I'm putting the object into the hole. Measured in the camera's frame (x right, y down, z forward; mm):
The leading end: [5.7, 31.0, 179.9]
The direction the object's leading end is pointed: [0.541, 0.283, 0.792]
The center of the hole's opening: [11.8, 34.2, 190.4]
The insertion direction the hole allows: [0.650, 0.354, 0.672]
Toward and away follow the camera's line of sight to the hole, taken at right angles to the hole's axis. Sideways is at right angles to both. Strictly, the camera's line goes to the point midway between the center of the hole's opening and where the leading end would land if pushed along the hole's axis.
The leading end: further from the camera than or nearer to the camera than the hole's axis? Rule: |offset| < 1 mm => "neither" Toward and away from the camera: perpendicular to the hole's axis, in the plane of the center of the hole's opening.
Nearer
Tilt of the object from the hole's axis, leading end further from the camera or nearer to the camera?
Further
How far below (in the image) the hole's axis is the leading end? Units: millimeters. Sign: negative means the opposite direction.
0.7
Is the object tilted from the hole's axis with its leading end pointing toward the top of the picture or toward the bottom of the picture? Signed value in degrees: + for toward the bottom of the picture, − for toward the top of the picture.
-3
